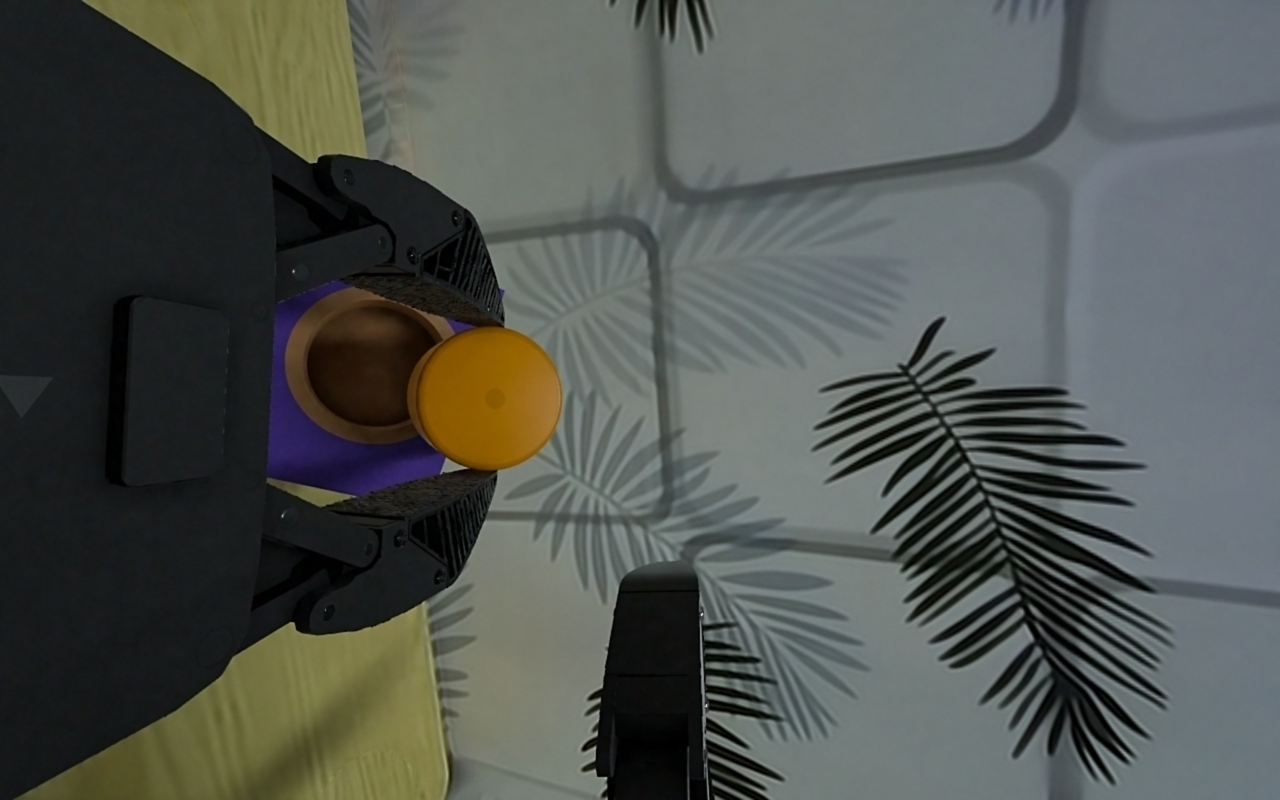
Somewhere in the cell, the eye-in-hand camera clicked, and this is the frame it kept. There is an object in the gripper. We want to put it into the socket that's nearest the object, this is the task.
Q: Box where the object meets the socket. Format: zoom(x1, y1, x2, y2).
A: zoom(180, 130, 680, 630)
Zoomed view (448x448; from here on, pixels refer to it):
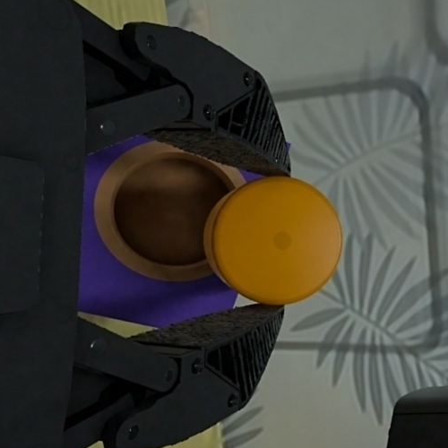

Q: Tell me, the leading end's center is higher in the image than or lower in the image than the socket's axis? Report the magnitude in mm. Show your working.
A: Leading end at (263, 239), socket at (180, 210)
Gap along the axis ≈ 19.5 mm
Pushed straight in, it lands at (255, 238)
Its miss has a component of 27.4 px down in the image
Scale that way ≈ 1.98 px/mm
Offset = 27.4 / 1.98 = 13.8 mm
Final answer: lower, 13.8 mm

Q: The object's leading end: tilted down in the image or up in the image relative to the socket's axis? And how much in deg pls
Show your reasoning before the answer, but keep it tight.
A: Leading end at (263, 239)
30 mm back along its center line: (278, 240)
If it were straight, that would be at (278, 240)
The difference has a component of 0.0 px up in the image
At about 2.33 px/mm, that's 0.0 / 2.33 = 0.0 mm
Its tail end leans asin(0.0 / 30) = 0° that way
Final answer: 0 degrees
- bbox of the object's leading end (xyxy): [203, 183, 317, 294]
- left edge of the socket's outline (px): (110, 209)
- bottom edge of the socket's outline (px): (180, 268)
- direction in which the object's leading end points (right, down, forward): [-0.50, -0.02, 0.87]
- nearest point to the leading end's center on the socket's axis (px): (182, 209)
